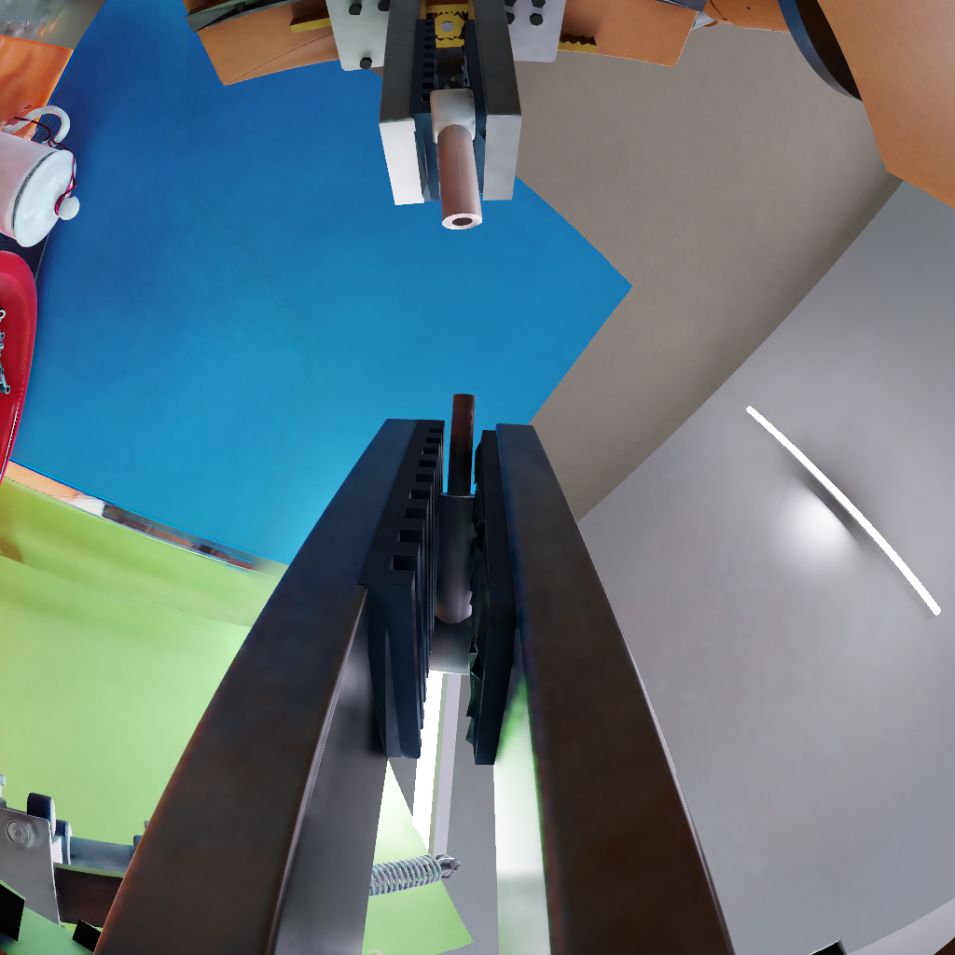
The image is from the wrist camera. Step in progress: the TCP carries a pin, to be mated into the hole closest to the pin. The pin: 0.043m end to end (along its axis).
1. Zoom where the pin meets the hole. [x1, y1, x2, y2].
[270, 70, 820, 620]
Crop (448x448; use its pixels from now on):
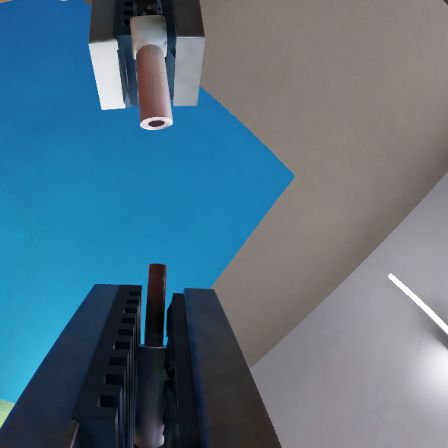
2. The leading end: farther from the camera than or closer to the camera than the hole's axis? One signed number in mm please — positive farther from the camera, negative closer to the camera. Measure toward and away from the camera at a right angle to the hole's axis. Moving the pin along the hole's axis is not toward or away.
-2
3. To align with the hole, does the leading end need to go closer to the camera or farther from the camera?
farther
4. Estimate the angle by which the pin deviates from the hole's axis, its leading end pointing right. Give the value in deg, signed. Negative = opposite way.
6
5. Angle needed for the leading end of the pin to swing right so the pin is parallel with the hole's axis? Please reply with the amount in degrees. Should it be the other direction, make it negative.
-6
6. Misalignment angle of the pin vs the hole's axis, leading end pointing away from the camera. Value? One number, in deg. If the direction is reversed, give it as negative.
1
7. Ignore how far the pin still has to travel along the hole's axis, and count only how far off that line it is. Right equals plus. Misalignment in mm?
-1 mm
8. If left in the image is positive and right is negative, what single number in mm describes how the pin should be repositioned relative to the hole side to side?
-1 mm
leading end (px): (158,263)
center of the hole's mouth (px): (156,123)
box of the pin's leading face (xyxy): [148, 262, 167, 264]
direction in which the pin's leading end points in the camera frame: [0.06, -1.00, -0.07]
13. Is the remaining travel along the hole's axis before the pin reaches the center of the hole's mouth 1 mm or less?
no
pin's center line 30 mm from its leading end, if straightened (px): (165,426)
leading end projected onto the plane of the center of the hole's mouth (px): (152,118)
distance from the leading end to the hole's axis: 2 mm
